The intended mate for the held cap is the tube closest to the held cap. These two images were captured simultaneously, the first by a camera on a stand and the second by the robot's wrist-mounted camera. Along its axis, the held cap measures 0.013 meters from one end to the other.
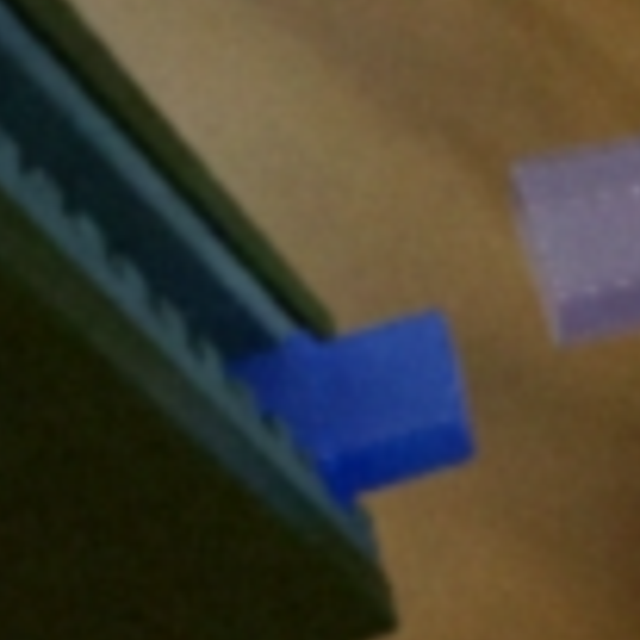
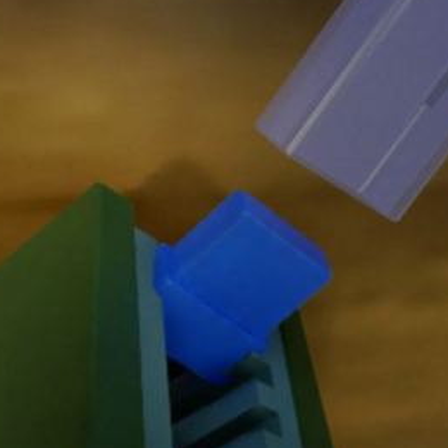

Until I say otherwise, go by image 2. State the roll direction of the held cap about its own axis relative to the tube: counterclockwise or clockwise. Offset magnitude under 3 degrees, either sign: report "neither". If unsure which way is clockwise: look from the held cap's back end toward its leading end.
Counterclockwise
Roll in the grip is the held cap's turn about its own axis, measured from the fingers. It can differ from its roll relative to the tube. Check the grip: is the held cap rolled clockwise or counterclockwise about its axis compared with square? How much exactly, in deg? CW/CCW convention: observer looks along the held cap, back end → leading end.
Counterclockwise, 7 degrees
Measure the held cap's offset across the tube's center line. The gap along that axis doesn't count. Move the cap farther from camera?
No
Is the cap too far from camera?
Yes
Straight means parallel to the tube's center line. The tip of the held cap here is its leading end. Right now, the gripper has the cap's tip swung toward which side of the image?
Right
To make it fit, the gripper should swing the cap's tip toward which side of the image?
Left
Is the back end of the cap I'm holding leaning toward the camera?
No.
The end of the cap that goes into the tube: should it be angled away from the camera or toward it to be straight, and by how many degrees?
Away from the camera, 8°
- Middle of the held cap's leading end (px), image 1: (458, 382)
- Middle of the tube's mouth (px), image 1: (533, 254)
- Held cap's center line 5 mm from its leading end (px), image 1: (371, 408)
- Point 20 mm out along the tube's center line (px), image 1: (171, 325)
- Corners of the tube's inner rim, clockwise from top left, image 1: (512, 168), (555, 299), (555, 340), (513, 210)
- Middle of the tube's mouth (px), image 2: (325, 174)
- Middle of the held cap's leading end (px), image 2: (287, 231)
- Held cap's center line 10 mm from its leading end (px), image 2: (191, 316)
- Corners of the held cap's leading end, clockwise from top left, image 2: (236, 183), (325, 250), (337, 279), (245, 211)
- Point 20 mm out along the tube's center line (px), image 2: (148, 413)
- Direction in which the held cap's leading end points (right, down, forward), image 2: [0.65, -0.67, -0.35]
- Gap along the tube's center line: 5 mm
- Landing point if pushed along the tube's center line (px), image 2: (332, 171)
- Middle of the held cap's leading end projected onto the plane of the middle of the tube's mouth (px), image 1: (552, 363)
